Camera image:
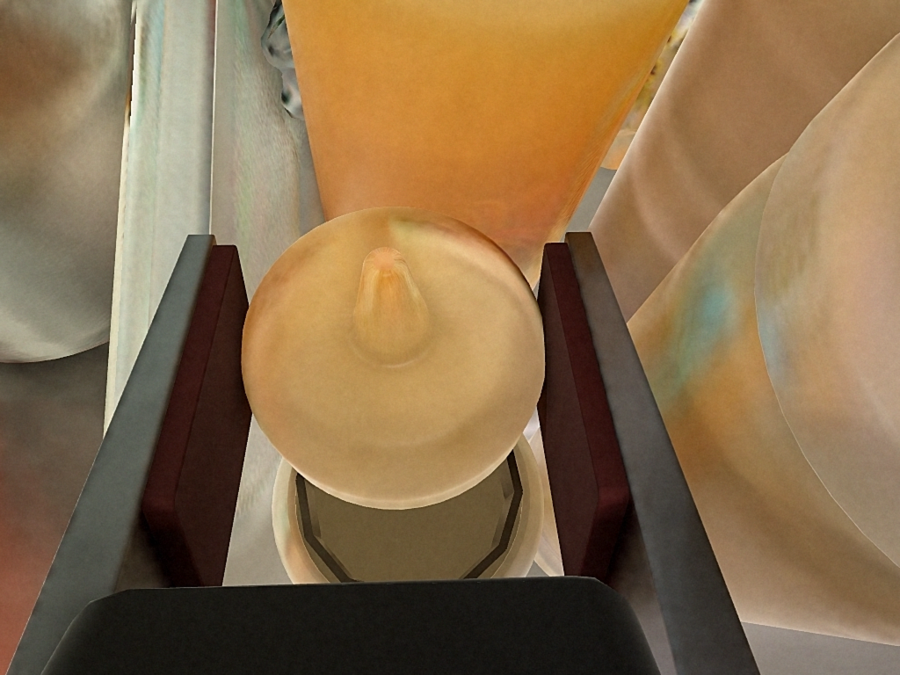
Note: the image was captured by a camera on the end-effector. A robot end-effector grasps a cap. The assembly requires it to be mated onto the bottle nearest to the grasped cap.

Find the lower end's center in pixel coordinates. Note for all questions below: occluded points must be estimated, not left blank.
[397, 369]
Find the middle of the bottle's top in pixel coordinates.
[409, 485]
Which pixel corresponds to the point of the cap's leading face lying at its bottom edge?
[394, 510]
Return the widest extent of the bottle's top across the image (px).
228 px
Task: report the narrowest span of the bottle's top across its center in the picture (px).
219 px
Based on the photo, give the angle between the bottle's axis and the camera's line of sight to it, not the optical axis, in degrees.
7°
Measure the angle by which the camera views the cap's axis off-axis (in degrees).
16°
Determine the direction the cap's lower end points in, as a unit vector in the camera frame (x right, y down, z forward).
[-0.03, 0.31, 0.95]
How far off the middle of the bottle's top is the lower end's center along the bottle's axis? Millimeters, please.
Hard to tell when looking along the axis: roughly 8 to 22 mm. A look from the side would settle it.
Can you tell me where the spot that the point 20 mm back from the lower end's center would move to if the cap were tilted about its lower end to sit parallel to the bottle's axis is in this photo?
[395, 329]
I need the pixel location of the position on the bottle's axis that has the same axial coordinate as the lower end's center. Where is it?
[409, 475]
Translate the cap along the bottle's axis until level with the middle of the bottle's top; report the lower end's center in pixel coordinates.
[398, 387]
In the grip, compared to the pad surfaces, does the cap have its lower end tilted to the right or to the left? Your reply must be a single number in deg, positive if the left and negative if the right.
-1
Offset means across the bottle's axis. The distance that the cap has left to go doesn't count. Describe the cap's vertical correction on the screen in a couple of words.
Move it down
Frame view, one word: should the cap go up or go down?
down
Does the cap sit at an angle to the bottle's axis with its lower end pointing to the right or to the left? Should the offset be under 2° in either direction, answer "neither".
neither
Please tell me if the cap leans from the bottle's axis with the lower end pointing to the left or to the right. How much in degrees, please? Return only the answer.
Right, 1°
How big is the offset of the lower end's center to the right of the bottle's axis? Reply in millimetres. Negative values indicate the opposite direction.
-2.1
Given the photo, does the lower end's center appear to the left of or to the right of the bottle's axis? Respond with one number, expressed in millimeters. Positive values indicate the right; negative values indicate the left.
-2.1
